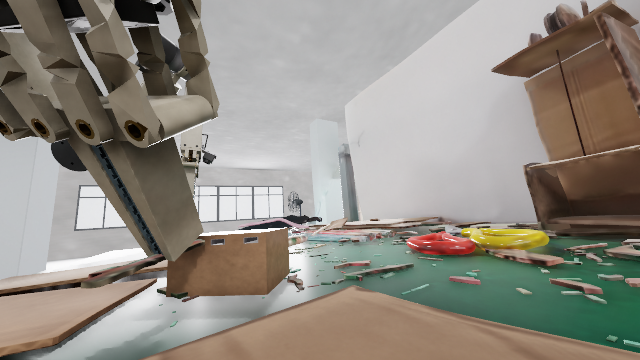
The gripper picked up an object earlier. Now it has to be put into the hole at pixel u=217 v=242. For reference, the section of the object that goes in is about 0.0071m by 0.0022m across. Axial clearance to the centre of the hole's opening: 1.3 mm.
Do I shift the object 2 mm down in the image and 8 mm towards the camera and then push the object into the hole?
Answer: No. Tilt the object's rear end 7.4 degrees up in the image and 3.4 degrees towards the camera, pivoting on its leading end. Turn it 9.8 degrees counterclockwise, as seen from its rear end. Then make that move, and push it straight in.
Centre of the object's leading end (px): [202, 241]
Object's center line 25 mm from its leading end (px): [166, 254]
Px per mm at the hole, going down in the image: 1.7
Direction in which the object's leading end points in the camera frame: [0.16, 0.02, 0.99]
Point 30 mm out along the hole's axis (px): [179, 249]
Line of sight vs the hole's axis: 32.0 degrees
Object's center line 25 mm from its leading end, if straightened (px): [168, 246]
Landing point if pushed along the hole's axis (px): [204, 240]
